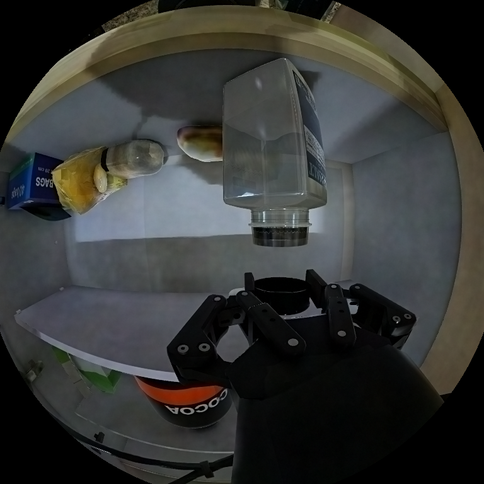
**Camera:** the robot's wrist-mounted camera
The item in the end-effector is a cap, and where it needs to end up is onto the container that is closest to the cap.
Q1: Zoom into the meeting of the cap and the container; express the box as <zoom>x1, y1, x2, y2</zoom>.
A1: <zoom>220, 230, 330, 340</zoom>
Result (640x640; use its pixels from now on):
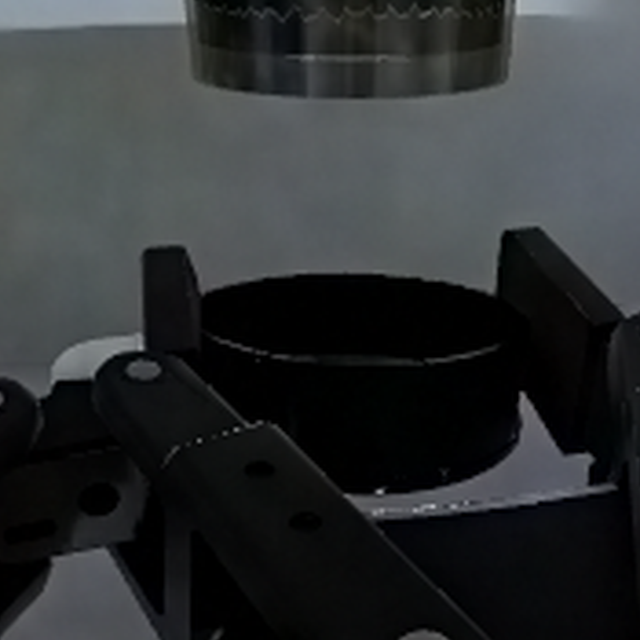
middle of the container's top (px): (349, 74)
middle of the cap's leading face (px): (356, 312)
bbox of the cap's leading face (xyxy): [181, 272, 531, 367]
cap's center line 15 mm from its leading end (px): (352, 401)
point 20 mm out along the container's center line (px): (347, 201)
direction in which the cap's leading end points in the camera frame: [0.00, -1.00, -0.04]
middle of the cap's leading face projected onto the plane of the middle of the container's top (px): (362, 78)
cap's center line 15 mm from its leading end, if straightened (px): (352, 398)
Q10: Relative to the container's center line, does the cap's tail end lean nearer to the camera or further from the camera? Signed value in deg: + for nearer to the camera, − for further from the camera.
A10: 6
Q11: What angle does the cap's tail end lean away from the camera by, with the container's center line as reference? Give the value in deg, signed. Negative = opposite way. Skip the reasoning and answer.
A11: -6
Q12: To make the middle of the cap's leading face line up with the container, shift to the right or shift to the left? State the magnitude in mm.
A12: left, 2.0 mm
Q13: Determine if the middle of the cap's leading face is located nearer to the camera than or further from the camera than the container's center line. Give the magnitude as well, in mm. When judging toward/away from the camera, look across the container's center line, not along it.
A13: Hard to tell from this view: probably between 18.0 mm nearer and 1.0 mm nearer. A closer look or another angle would help.
